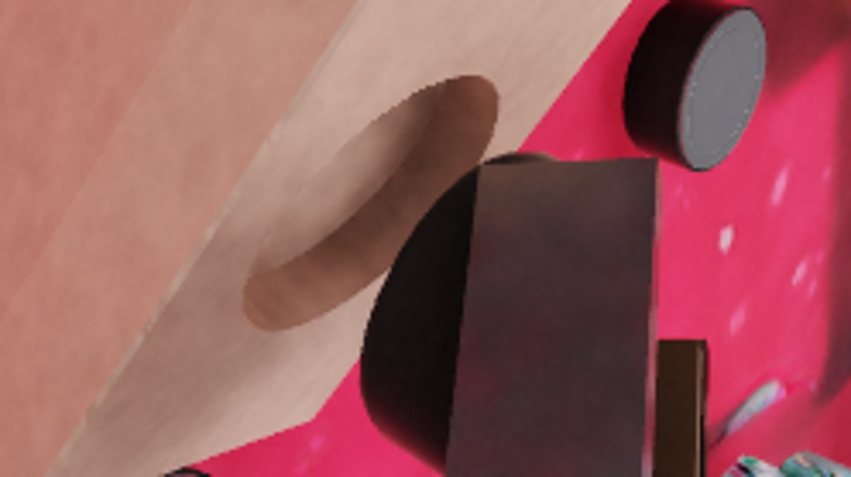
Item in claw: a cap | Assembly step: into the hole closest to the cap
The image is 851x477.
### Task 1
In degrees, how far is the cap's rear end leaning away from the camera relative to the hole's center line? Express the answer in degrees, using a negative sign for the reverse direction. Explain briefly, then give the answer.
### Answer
If it were straight, the cap would be seen about 75° from end-on
It's seen about 64° from end-on
Its rear end leans 75 - 64 = 11° towards the camera, so its leading end points away from the camera
=> -11
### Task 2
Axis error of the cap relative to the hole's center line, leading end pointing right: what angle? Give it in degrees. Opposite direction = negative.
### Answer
-14
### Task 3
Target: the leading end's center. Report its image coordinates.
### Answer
(462, 294)
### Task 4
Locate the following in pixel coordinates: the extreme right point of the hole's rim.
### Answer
(496, 88)
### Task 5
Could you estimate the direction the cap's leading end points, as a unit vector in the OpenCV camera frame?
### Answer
[-0.79, -0.45, 0.42]
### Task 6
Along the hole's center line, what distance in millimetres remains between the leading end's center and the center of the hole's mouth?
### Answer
13.8 mm
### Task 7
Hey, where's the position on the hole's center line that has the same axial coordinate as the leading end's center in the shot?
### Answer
(462, 295)
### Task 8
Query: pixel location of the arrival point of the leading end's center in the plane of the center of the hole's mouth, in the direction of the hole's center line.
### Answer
(375, 207)
